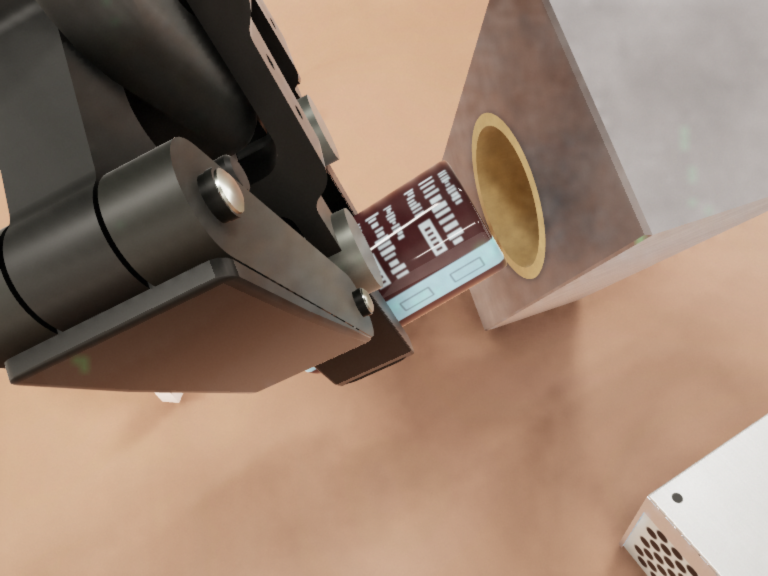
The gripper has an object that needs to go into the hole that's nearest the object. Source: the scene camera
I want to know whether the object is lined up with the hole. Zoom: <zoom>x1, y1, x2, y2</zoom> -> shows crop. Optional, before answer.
<zoom>370, 70, 620, 320</zoom>
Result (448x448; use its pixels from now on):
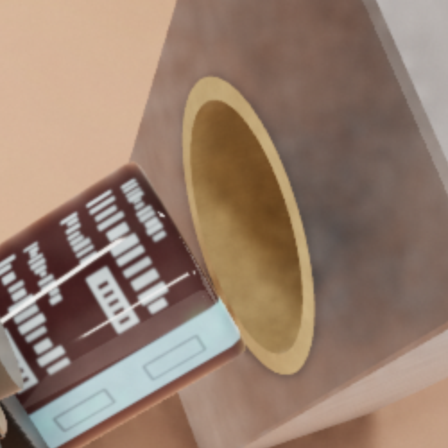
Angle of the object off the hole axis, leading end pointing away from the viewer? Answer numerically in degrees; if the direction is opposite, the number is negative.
-16
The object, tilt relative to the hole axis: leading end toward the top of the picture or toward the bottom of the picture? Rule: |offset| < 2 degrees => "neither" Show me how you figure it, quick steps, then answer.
Leading end at (193, 253)
20 mm back along its center line: (76, 324)
If it were straight, that would be at (63, 294)
The difference has a component of 32.7 px toward the bottom of the picture
At about 6.8 px/mm, that's 32.7 / 6.8 = 4.8 mm
Its tail end leans asin(4.8 / 20) = 14° that way, so its leading end points toward the top of the picture
=> up
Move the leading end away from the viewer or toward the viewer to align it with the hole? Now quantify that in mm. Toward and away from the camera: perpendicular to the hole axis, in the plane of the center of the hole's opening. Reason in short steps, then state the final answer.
Leading end at (193, 253), hole at (241, 230)
Gap along the axis ≈ 8.4 mm
Pushed straight in, it lands at (246, 236)
Its miss has a component of 3.1 px toward the viewer
Scale that way ≈ 2.29 px/mm
Offset = 3.1 / 2.29 = 1.4 mm
=> away, 1.4 mm
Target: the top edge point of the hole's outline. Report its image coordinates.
(204, 103)
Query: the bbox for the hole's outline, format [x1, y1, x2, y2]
[190, 99, 302, 353]
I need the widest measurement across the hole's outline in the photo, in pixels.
262 px
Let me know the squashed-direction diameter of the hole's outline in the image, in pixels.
89 px
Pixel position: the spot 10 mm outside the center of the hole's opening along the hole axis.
(178, 250)
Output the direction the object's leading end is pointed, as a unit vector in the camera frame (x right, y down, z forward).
[0.84, -0.50, -0.21]
